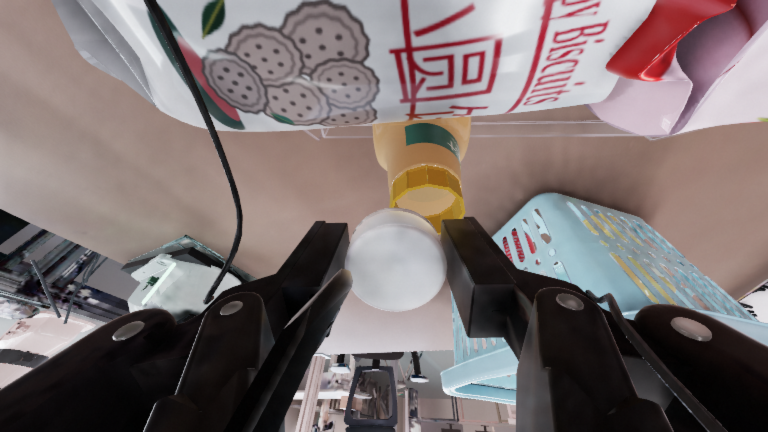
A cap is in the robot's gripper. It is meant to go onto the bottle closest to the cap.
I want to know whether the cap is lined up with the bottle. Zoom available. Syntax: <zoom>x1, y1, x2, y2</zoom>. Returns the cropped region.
<zoom>290, 150, 490, 350</zoom>
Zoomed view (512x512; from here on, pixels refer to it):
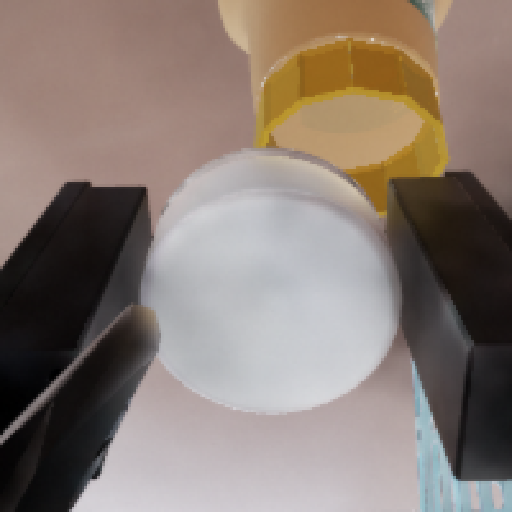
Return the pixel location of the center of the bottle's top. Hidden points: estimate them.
(349, 162)
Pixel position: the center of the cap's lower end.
(268, 255)
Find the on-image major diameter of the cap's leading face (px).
230 px
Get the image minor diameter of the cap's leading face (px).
203 px
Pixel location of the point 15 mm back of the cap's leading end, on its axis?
(269, 304)
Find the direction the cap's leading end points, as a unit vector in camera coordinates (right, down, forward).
[0.03, -0.35, 0.94]
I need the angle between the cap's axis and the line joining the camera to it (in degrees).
29°
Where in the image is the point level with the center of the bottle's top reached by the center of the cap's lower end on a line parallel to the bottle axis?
(270, 195)
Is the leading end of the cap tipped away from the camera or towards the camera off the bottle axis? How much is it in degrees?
away, 26°
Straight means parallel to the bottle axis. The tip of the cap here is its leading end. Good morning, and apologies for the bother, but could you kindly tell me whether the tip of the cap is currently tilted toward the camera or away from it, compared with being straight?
Away
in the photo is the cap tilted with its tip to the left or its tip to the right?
left
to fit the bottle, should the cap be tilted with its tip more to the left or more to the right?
right
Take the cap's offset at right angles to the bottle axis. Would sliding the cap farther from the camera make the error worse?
Yes
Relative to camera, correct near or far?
Near
